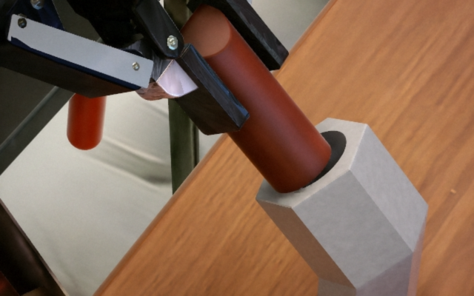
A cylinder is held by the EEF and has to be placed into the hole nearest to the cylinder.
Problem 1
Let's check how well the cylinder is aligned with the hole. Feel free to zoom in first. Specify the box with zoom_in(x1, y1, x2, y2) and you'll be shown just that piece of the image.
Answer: zoom_in(130, 0, 410, 280)
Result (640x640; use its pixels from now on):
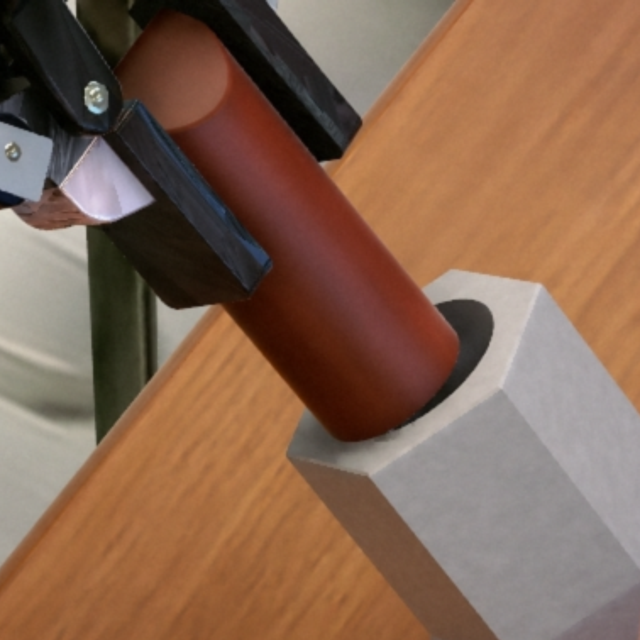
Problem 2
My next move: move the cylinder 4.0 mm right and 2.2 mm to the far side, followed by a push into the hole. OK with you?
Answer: Yes. It's already straight, so go ahead.
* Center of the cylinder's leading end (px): (393, 384)
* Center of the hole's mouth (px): (411, 368)
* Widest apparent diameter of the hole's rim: 196 px
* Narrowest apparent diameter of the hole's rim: 90 px
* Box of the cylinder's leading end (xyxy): [326, 325, 460, 443]
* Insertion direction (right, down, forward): [0.56, 0.70, 0.43]
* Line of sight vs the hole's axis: 63 degrees
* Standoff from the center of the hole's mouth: 0.8 mm
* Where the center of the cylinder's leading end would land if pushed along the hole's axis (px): (395, 387)
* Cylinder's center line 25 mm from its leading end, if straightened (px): (309, 277)
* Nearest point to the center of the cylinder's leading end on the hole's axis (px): (408, 364)
